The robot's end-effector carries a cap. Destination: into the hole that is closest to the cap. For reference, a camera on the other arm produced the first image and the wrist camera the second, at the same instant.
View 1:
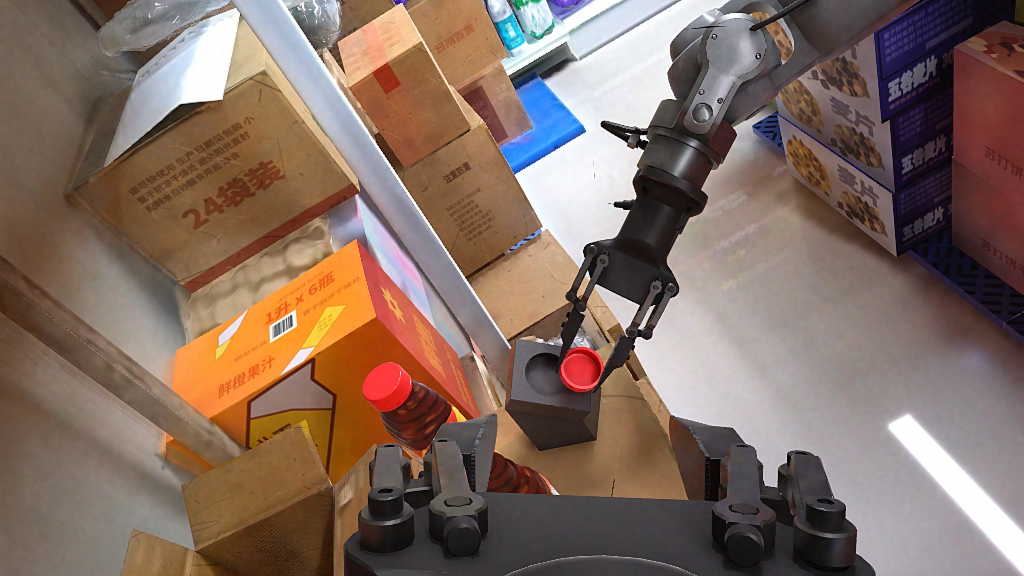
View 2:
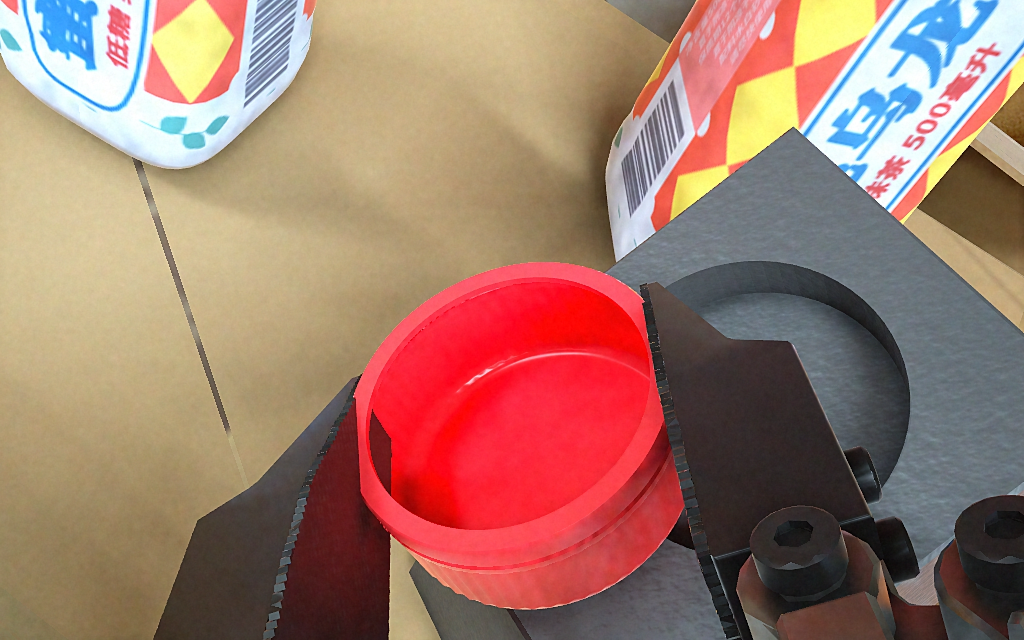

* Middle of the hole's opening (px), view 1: (547, 373)
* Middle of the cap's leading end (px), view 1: (579, 372)
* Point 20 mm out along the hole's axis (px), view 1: (552, 366)
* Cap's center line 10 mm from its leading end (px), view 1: (581, 369)
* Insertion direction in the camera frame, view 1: [-0.19, 0.47, 0.86]
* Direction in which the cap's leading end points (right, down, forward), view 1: [-0.05, 0.34, 0.94]
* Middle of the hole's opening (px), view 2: (742, 400)
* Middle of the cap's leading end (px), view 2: (547, 470)
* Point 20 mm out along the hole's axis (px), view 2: (716, 343)
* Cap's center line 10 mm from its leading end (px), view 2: (523, 429)
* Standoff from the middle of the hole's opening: 19 mm
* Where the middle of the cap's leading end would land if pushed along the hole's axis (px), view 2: (588, 510)
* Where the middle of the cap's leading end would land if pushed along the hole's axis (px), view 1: (574, 379)
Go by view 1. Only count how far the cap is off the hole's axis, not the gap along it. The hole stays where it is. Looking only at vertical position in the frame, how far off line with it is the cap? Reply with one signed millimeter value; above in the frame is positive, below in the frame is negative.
-3 mm
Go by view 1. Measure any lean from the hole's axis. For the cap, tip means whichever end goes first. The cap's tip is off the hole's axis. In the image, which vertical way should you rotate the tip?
Down
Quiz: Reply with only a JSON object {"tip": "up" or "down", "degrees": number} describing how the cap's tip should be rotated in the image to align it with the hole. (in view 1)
{"tip": "down", "degrees": 9}
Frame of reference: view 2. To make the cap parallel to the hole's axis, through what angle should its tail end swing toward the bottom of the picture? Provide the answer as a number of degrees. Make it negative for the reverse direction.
12
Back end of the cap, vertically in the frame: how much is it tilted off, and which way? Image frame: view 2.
12°, up
